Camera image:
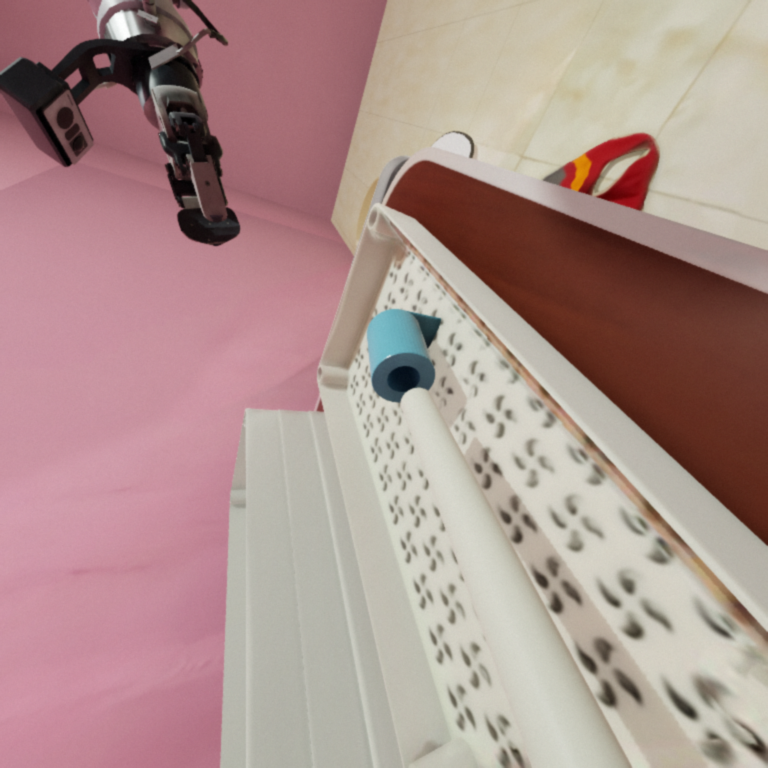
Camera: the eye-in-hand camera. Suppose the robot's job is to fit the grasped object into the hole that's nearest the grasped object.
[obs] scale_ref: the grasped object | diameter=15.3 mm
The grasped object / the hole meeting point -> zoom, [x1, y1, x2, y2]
[310, 370, 470, 530]
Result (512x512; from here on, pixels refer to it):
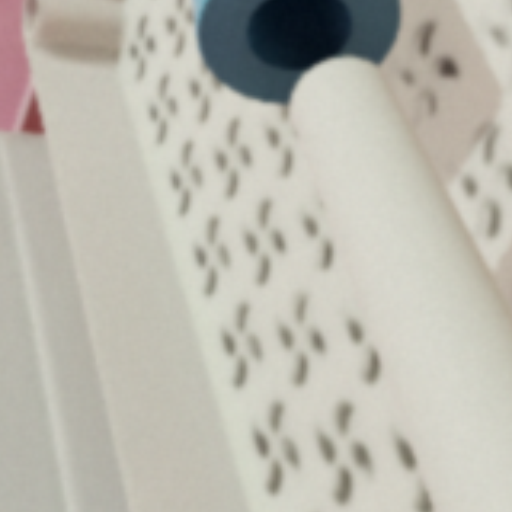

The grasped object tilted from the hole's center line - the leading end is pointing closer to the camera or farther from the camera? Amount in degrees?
8.9° farther

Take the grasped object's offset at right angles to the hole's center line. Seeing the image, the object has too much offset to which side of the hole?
The right

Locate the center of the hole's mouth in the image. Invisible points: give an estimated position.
(299, 29)

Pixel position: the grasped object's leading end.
(340, 101)

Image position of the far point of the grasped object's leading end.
(350, 141)

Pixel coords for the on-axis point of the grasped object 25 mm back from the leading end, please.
(387, 205)

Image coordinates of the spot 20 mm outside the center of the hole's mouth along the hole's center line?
(318, 114)

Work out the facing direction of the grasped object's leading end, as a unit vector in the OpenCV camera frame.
[-0.15, -0.49, 0.86]

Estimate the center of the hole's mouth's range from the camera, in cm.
16.7 cm

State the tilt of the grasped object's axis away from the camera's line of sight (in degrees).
35.7

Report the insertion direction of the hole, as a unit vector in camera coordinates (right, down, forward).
[-0.09, -0.64, 0.77]

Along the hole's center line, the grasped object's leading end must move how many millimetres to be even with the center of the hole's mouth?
17.9 mm

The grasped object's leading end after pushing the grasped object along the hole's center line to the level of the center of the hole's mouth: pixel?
(321, 26)
